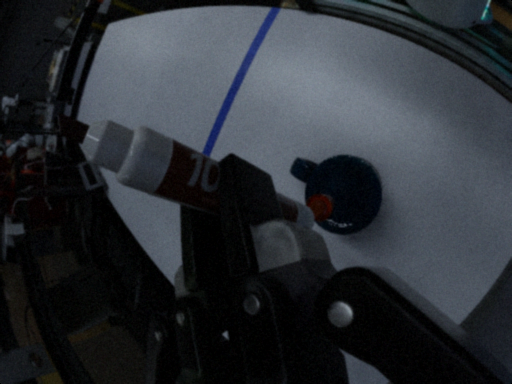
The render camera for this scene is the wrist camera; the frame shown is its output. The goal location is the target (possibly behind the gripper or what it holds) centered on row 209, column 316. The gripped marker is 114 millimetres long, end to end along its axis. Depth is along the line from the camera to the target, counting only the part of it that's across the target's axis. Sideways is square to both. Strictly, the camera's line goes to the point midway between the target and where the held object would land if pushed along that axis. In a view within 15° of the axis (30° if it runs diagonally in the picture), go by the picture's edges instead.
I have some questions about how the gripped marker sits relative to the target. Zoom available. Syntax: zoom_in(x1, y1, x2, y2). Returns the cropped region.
zoom_in(240, 160, 340, 260)
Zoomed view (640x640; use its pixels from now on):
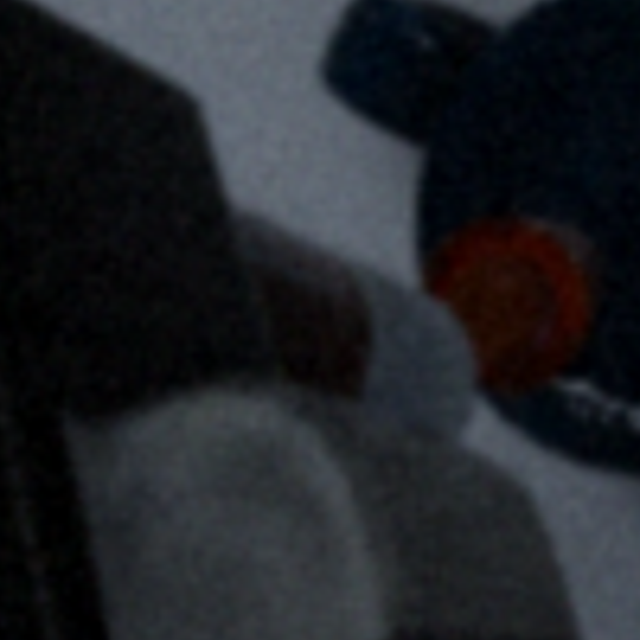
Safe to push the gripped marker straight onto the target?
Not yet. Swing the gripped marker's rear end 24 deg toward the bottom of the picture, pivoting on its leading end. Move the gripped marker 1.2 mm toward the top of the picture and 3.4 mm toward the viewer. Then guide it straight on.
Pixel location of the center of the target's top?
(489, 314)
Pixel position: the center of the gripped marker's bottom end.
(382, 392)
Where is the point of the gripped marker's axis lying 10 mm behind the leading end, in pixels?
(321, 369)
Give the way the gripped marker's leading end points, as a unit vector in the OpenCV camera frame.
[0.64, 0.29, 0.71]
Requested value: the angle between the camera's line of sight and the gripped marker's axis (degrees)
31 deg
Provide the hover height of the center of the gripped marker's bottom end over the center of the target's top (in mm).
27.0 mm
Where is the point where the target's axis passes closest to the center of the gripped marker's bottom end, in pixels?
(408, 361)
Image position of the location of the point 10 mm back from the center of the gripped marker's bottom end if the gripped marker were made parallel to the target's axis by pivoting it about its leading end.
(341, 417)
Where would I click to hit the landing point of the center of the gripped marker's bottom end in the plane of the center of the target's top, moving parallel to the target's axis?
(468, 341)
